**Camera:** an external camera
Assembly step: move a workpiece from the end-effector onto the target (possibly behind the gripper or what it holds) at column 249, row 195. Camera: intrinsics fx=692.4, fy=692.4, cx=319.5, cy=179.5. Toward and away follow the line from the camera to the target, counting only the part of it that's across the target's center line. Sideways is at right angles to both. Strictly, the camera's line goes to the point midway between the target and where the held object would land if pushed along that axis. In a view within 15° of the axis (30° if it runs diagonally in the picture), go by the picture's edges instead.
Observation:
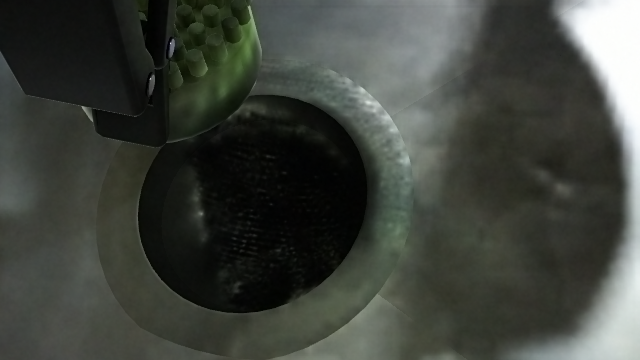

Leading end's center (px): (174,77)
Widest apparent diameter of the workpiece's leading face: 177 px
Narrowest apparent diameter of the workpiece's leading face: 122 px
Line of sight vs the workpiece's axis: 47.1 deg
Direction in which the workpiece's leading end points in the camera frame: [0.12, 0.57, 0.81]
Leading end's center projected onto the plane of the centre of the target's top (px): (203,121)
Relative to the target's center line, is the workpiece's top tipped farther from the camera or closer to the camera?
Farther
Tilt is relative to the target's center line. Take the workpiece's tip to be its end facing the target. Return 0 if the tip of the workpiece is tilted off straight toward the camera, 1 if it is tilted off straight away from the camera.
0
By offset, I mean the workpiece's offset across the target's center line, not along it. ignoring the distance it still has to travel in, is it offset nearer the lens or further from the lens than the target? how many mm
further from the lens, 37.6 mm
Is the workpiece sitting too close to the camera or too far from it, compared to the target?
Too far
